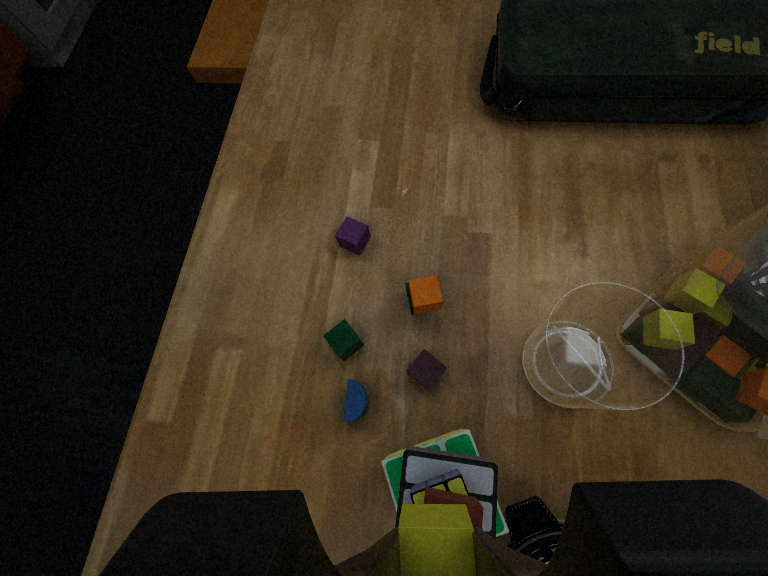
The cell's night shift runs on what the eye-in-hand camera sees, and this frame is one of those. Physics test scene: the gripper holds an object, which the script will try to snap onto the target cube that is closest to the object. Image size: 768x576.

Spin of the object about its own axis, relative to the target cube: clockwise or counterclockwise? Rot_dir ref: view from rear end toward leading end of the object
counterclockwise
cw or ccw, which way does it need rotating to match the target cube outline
cw
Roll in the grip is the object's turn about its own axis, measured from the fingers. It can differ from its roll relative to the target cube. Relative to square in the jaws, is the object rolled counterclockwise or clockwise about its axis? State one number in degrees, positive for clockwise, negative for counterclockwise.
1
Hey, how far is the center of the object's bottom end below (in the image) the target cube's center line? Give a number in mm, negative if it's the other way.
-1.9
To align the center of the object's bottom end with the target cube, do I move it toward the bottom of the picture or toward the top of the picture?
down
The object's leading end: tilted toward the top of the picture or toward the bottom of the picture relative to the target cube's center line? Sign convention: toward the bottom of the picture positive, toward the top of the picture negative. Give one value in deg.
-7
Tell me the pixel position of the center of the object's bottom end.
(435, 539)
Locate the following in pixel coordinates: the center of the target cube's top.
(451, 533)
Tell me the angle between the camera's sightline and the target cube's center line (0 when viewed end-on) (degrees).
13
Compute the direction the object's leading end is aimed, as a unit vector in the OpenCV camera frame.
[0.10, 0.22, 0.97]
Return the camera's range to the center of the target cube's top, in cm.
20.0 cm
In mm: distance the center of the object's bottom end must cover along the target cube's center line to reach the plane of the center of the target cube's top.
Unclear when looking along the axis: probably 11 to 32 mm. A look from the side would settle it.
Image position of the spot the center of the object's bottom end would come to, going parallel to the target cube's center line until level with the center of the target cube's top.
(434, 528)
